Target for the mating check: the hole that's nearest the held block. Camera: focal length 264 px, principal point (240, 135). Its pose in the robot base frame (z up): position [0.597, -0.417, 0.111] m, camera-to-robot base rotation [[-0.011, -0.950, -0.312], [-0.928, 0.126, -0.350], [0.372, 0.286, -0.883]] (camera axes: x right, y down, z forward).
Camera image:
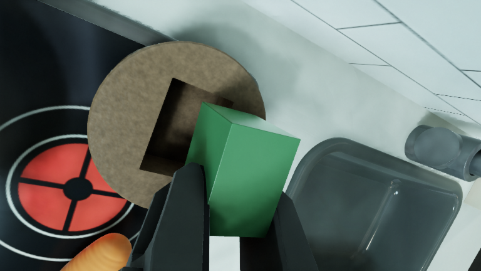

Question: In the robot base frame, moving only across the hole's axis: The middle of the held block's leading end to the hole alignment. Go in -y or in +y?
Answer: +y
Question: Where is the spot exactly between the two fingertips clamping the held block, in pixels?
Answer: (226, 183)
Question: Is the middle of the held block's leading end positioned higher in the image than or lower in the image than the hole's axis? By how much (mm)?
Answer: lower, 8 mm
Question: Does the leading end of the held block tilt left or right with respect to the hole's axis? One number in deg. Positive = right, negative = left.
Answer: 0
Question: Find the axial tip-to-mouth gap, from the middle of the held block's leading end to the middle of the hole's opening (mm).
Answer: 2 mm
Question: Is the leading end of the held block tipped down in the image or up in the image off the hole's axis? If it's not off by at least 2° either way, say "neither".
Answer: neither
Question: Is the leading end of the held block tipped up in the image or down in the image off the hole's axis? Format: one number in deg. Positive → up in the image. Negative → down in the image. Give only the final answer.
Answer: 0
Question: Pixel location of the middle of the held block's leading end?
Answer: (218, 149)
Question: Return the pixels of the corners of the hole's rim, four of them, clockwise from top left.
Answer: (172, 77), (234, 101), (201, 183), (138, 169)
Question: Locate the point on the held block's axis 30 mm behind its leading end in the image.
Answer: (243, 177)
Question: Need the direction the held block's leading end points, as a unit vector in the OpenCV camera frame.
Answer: [-0.37, -0.29, 0.88]
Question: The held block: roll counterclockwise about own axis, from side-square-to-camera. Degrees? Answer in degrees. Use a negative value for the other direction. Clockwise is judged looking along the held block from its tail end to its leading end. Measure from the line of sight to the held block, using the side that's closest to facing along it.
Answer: +35
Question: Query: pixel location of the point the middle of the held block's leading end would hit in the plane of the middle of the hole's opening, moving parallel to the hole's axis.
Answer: (216, 147)
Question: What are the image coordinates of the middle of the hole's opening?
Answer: (188, 134)
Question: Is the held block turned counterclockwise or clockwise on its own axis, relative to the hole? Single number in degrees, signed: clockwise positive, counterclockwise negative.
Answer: -6
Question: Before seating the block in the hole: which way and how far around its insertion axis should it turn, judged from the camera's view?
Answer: clockwise 6°
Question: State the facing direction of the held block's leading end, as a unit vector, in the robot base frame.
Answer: [0.00, 0.00, -1.00]
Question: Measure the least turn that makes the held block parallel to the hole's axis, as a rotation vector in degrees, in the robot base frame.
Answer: [0, 0, 0]
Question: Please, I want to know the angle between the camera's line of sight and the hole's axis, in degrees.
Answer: 20°
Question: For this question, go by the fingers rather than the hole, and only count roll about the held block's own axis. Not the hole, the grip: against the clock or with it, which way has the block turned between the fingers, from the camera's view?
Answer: against
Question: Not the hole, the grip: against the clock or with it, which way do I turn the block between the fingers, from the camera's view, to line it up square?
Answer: with
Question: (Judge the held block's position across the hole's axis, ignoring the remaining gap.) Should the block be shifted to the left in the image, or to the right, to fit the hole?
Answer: It should be shifted to the left.
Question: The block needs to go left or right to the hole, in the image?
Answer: Left
